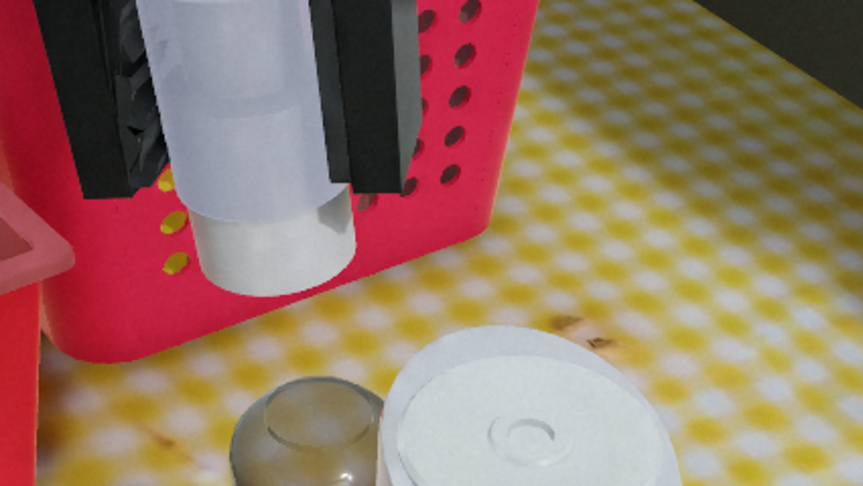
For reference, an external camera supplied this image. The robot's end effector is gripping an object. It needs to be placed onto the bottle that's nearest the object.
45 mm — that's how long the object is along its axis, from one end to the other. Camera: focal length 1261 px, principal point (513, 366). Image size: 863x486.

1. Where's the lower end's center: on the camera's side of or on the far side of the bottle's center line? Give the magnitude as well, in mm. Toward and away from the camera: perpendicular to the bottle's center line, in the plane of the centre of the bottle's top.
1 mm to the camera's side

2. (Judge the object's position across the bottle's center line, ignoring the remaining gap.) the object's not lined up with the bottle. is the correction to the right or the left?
to the right

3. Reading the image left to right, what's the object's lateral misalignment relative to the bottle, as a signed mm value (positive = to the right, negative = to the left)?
-5 mm

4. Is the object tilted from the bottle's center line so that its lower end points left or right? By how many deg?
6.2 deg right

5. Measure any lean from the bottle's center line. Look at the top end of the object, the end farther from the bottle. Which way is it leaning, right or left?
Left

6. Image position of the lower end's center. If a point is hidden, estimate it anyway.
(278, 250)

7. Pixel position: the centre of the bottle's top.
(318, 409)

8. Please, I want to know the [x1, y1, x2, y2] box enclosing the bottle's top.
[264, 375, 373, 446]

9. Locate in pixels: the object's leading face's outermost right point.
(355, 242)

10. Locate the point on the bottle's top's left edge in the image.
(263, 411)

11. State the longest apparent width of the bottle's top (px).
109

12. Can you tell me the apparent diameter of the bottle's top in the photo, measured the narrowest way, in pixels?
70

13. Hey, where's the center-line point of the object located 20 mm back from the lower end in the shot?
(257, 130)

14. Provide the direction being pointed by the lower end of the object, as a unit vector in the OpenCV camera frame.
[0.03, 0.78, 0.63]

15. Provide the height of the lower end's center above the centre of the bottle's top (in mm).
32
